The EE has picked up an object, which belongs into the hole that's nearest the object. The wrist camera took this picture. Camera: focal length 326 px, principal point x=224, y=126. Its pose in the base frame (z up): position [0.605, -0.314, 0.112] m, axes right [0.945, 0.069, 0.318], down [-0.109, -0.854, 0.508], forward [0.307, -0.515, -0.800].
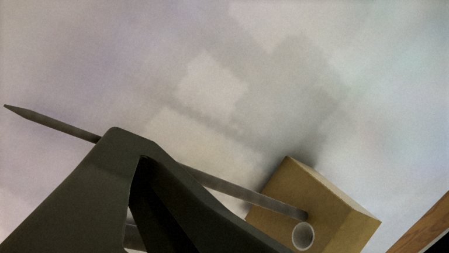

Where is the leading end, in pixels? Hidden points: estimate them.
x=303, y=216
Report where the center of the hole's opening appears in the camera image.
x=302, y=236
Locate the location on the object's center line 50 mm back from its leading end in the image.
x=212, y=182
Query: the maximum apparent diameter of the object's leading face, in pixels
11 px
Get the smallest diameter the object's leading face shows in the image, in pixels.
9 px
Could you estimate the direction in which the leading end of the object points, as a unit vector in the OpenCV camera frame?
[0.74, 0.38, 0.55]
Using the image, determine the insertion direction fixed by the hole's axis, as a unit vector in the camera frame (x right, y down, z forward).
[0.75, 0.38, 0.54]
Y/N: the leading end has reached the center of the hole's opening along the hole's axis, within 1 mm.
Yes
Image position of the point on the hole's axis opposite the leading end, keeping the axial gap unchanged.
x=302, y=235
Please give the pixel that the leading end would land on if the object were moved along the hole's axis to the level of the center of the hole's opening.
x=304, y=216
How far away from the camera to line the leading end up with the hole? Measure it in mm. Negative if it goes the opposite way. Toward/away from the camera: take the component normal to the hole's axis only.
-2
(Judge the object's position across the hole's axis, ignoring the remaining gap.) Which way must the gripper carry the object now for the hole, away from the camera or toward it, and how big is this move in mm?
Toward the camera, 2 mm.
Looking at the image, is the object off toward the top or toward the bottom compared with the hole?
It's off toward the top of the image.
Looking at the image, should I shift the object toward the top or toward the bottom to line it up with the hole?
Shift it toward the bottom of the image.
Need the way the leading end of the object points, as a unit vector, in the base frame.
[0.83, -0.56, -0.02]
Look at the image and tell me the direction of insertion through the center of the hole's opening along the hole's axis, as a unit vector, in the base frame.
[0.83, -0.55, 0.00]
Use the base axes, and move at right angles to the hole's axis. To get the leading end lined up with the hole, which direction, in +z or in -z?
+z
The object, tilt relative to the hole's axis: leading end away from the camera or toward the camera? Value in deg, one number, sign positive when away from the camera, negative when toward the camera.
1
